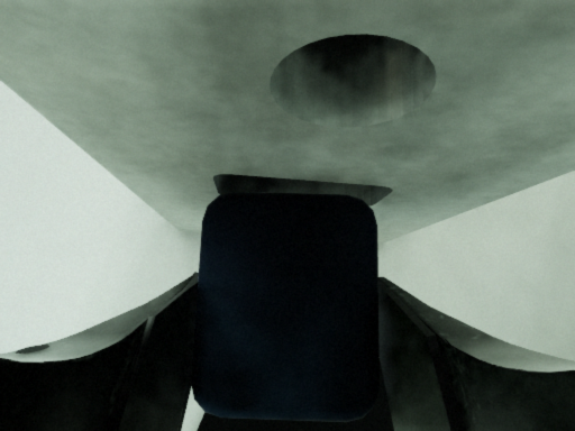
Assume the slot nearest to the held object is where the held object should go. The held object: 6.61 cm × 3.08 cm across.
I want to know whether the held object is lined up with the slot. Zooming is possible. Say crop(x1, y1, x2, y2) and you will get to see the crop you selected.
crop(130, 90, 470, 430)
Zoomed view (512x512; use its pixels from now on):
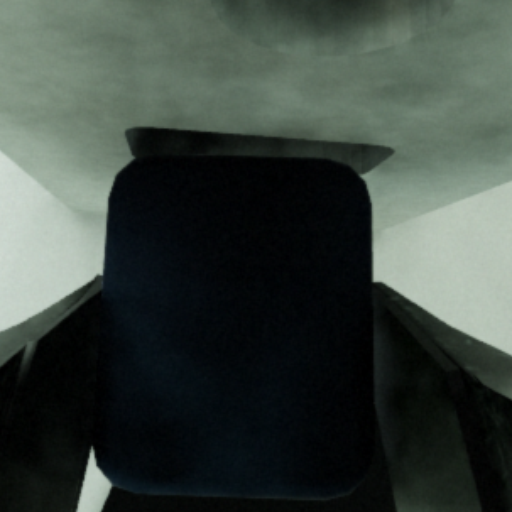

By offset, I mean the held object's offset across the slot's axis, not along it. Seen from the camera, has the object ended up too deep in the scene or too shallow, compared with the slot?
Too deep

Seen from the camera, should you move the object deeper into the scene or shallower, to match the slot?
Shallower

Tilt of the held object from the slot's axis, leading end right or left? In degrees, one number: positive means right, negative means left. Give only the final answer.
-1

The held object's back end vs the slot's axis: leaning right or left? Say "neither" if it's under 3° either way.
neither

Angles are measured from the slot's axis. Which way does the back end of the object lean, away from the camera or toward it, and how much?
Away from the camera, 3 degrees.

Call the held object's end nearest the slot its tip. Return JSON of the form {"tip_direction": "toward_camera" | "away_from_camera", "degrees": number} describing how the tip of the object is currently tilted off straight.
{"tip_direction": "toward_camera", "degrees": 3}

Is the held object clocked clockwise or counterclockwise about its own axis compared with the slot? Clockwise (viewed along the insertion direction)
Counterclockwise

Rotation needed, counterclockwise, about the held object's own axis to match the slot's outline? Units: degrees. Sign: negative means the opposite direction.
-6

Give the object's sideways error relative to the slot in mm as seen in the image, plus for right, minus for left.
-4 mm

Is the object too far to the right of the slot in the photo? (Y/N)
N
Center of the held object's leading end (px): (241, 163)
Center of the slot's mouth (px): (256, 154)
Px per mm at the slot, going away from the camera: 1.1
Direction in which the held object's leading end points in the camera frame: [0.03, -0.99, 0.17]
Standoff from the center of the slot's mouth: 0.002 m
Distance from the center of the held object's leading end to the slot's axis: 0.005 m
